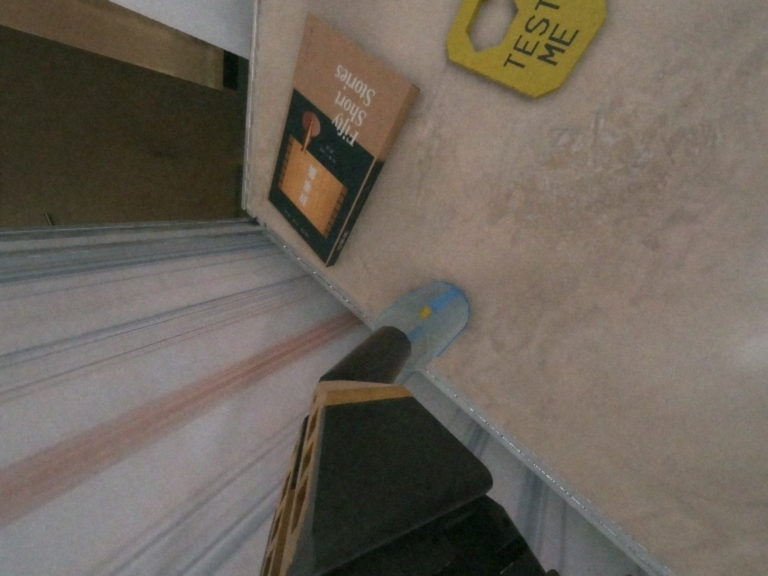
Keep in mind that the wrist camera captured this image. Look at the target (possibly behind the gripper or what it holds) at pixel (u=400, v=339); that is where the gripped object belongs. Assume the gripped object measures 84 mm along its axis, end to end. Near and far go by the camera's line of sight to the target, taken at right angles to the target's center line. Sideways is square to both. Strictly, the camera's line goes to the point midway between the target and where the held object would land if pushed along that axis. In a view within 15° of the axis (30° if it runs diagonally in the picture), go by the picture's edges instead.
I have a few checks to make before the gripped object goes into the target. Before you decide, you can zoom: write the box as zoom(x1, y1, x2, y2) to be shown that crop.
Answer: zoom(300, 260, 450, 410)
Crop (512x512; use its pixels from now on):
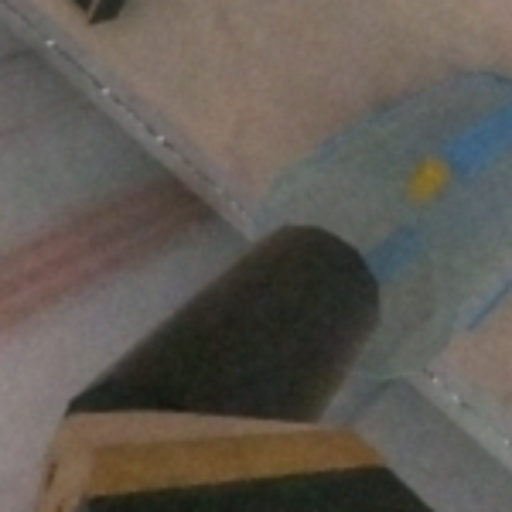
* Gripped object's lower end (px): (309, 295)
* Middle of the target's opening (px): (342, 273)
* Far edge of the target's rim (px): (283, 316)
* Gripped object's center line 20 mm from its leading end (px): (273, 337)
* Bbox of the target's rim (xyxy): [260, 173, 436, 371]
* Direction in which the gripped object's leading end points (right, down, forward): [0.37, -0.20, 0.91]
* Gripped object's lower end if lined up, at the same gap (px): (328, 283)
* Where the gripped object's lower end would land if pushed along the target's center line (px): (323, 285)
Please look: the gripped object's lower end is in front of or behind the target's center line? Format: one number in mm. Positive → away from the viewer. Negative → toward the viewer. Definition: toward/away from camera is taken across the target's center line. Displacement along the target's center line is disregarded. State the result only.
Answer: 7
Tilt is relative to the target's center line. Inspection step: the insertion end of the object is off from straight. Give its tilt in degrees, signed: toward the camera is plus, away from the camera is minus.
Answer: -14°
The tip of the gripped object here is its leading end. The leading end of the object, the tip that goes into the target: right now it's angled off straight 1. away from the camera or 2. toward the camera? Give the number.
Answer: 1
